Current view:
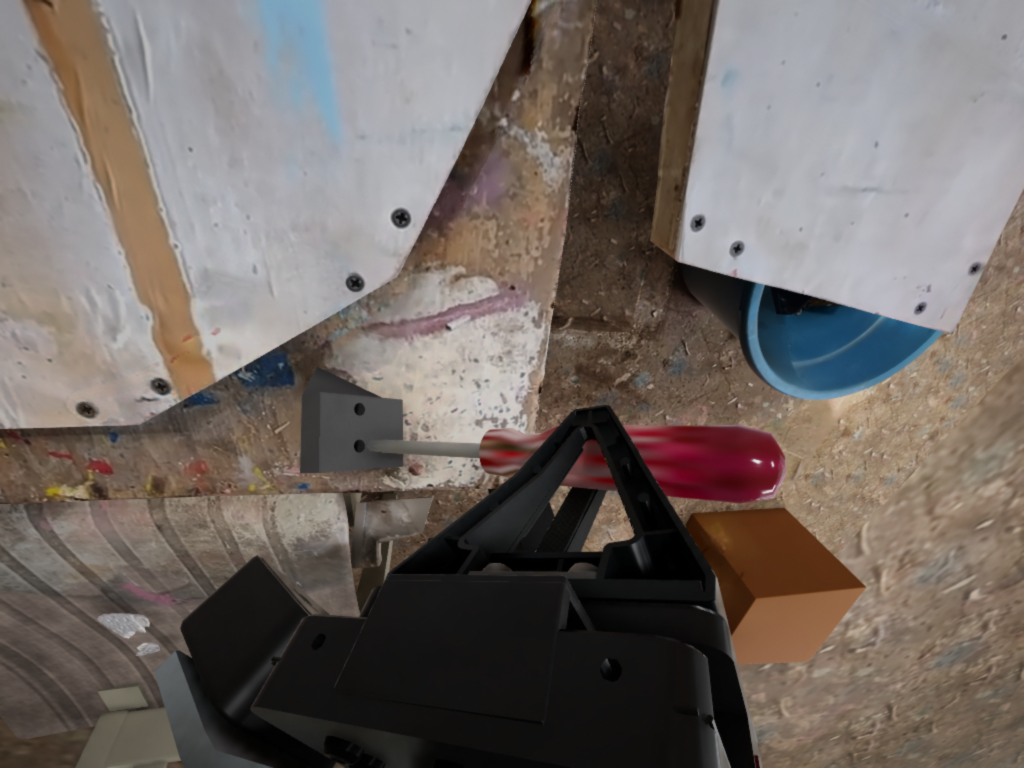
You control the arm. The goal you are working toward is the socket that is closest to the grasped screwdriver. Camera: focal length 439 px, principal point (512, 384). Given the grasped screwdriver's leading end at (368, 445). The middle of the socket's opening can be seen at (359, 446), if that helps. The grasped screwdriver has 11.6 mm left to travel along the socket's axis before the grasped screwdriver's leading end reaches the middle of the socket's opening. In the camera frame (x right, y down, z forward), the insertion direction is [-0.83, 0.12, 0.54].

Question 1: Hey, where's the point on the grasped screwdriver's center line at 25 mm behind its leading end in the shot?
(404, 447)
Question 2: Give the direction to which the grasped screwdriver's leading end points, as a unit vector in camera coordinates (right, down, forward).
[-0.84, 0.04, 0.55]
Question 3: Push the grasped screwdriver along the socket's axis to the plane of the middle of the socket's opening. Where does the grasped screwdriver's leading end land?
(352, 446)
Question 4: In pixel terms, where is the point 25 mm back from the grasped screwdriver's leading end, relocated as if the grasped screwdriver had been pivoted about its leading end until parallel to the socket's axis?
(404, 442)
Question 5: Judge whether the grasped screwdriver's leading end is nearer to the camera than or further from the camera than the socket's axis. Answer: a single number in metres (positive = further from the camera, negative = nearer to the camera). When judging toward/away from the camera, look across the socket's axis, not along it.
-0.0039
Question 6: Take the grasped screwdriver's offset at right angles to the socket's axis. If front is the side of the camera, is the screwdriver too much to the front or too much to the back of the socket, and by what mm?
Too much to the front, 3.9 mm.
